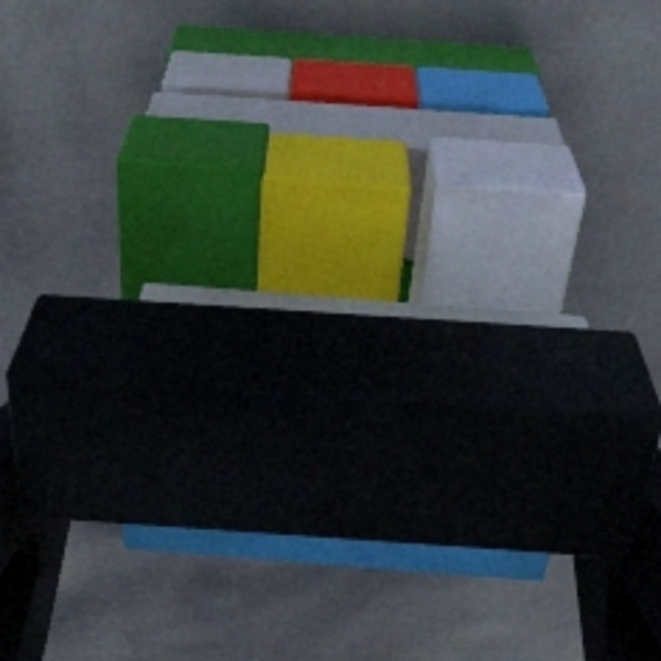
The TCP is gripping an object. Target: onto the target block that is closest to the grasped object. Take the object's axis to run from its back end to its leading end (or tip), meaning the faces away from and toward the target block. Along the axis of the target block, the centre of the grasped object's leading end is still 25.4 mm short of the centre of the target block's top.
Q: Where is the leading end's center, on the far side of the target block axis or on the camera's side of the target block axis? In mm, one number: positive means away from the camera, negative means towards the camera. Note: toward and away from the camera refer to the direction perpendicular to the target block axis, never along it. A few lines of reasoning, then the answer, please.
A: Leading end at (328, 381), target block at (332, 240)
Gap along the axis ≈ 25.4 mm
Pushed straight on, it lands at (332, 218)
Its miss has a component of 22.3 px towards the camera
Scale that way ≈ 7.46 px/mm
Offset = 22.3 / 7.46 = 3.0 mm
Answer: -3.0
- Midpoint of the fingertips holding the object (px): (324, 437)
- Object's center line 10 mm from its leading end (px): (327, 469)
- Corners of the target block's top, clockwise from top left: (259, 175), (415, 185), (400, 302), (254, 292)
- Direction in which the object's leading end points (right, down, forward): [0.05, -0.46, 0.89]
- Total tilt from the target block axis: 0°
